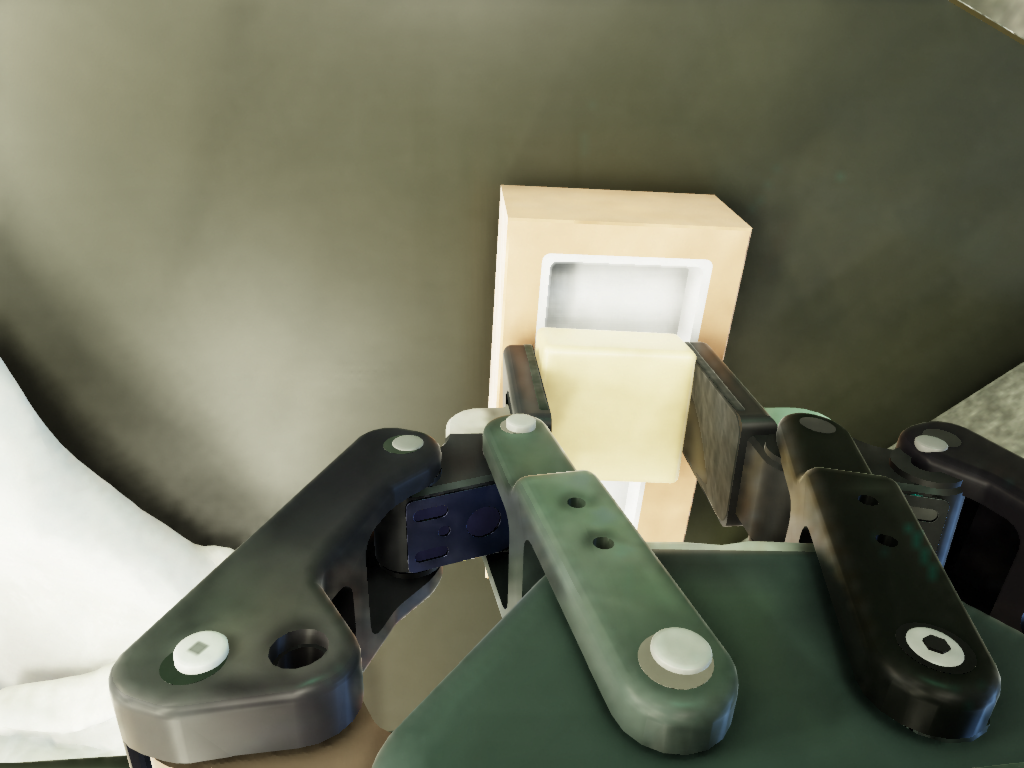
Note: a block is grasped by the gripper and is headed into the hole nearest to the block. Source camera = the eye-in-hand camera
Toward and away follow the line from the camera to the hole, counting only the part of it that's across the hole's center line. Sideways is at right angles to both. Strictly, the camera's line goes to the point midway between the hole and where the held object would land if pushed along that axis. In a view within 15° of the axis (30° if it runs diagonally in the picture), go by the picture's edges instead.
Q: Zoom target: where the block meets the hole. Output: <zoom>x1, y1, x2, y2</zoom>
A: <zoom>410, 170, 790, 550</zoom>
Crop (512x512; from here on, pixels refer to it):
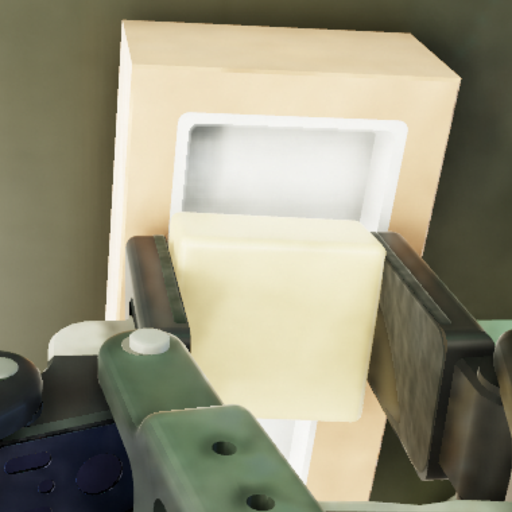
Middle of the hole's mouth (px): [281, 217]
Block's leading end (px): [257, 299]
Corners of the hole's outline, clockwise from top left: [189, 122], [396, 130], [363, 301], [173, 297]
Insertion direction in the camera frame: [-0.07, -0.48, 0.88]
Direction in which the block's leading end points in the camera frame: [-0.06, -0.34, 0.94]
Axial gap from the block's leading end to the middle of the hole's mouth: 2.7 mm
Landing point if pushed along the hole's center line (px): [254, 291]
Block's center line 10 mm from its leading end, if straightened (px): [268, 329]

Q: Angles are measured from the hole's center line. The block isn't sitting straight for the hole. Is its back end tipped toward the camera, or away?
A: Toward

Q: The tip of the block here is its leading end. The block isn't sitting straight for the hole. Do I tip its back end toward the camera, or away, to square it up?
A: Away

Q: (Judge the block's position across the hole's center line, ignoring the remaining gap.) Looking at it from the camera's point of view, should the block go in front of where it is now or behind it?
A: front

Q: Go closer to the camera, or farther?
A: Closer.

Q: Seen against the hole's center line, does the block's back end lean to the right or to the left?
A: Right

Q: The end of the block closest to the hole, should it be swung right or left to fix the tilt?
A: It should be swung right.

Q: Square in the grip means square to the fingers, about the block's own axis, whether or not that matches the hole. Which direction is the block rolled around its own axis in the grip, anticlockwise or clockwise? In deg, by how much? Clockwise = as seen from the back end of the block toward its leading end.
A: Clockwise, 2°

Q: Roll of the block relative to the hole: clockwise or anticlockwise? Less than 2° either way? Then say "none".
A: none
